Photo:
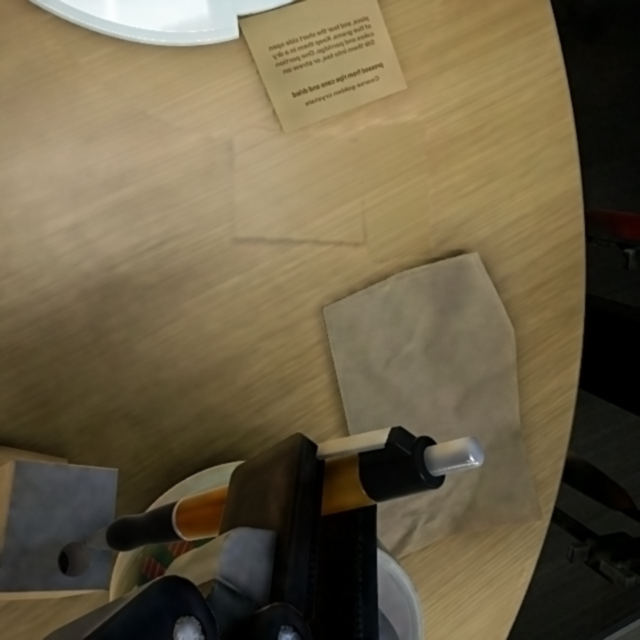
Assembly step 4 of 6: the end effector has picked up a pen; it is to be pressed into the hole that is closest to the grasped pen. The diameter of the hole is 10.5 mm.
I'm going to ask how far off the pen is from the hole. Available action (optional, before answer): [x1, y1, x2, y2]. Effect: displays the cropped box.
[40, 500, 150, 610]
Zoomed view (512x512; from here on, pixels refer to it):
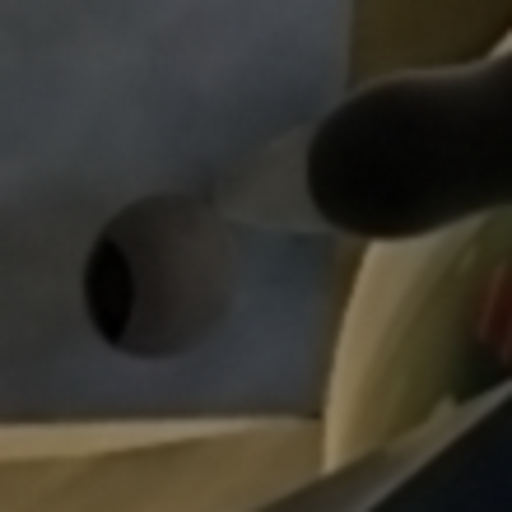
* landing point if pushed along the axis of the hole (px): x=225, y=198
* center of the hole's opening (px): x=163, y=275
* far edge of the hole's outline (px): x=238, y=254
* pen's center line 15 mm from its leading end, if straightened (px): x=329, y=168

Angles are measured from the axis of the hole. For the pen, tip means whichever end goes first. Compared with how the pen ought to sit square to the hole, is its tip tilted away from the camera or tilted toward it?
Toward it

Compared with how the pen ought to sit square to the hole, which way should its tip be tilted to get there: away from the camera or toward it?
Away from the camera

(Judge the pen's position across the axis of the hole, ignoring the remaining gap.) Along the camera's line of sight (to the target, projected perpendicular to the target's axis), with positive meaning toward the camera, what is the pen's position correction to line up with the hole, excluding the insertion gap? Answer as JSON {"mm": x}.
{"mm": 4.9}

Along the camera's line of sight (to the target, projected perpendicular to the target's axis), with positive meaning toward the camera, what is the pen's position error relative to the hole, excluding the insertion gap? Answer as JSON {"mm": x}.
{"mm": -4.9}
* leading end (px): x=230, y=196
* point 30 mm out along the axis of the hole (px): x=369, y=223
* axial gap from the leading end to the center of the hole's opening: 0.7 mm
